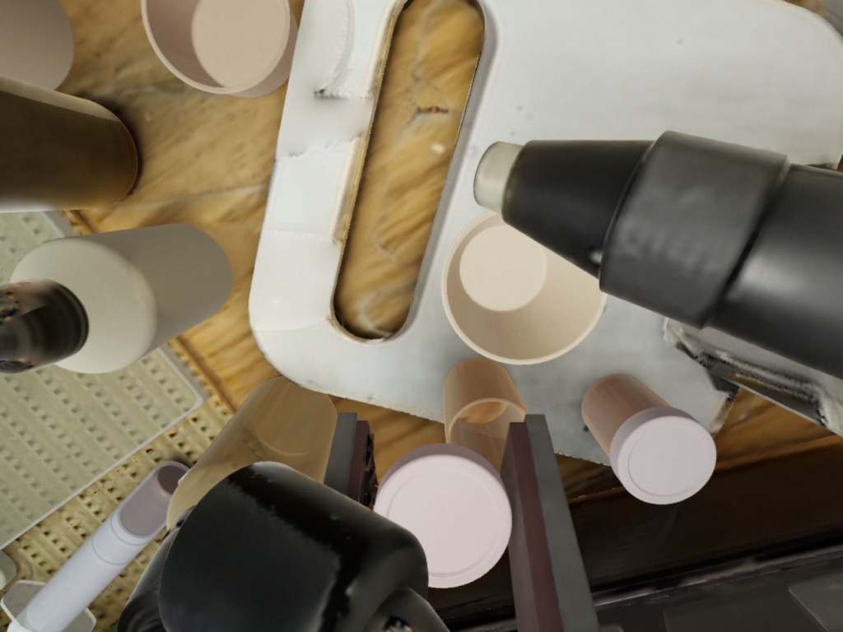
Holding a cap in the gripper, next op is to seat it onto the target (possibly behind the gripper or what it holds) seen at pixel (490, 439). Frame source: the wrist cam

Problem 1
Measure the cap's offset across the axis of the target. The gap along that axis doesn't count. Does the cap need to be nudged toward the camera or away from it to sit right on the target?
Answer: Away from it

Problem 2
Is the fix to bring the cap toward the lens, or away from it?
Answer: Away from the lens, 5.2 mm.

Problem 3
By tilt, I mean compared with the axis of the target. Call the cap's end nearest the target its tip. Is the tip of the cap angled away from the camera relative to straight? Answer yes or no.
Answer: yes

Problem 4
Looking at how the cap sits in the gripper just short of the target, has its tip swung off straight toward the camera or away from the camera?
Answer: Its tip has swung 10° away from the camera.

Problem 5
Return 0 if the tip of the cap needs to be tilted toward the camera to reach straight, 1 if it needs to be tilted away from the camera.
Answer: 0

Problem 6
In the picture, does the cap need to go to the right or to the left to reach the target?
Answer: It needs to go to the right.
